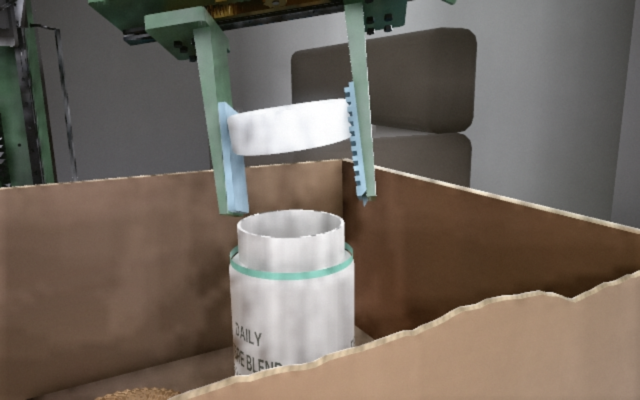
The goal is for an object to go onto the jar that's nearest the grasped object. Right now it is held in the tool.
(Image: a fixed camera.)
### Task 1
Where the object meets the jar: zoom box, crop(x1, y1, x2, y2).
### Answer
crop(180, 80, 390, 290)
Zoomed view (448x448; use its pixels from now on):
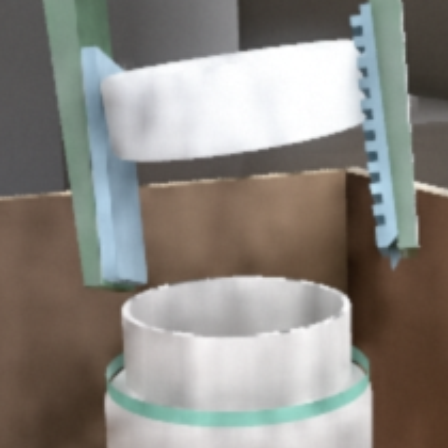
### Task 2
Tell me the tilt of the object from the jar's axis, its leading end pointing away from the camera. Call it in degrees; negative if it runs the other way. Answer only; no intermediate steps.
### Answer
-1
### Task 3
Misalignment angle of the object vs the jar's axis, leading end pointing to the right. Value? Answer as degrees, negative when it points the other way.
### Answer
7
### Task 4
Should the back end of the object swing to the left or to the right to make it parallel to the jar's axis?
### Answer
Right
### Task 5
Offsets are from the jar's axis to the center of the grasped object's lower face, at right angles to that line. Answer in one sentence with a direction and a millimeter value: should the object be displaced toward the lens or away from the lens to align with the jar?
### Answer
It should be displaced 16 mm toward the lens.
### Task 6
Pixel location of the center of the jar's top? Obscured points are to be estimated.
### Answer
[236, 304]
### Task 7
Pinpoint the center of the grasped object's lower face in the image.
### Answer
[241, 137]
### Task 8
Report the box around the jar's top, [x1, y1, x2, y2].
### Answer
[122, 276, 351, 337]
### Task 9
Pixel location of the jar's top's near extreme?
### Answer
[237, 337]
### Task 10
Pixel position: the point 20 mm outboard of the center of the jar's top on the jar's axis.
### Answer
[233, 199]
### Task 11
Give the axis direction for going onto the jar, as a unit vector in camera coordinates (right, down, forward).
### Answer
[0.01, 0.97, 0.22]
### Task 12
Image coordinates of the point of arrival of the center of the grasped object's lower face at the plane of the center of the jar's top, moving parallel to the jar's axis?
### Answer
[245, 282]
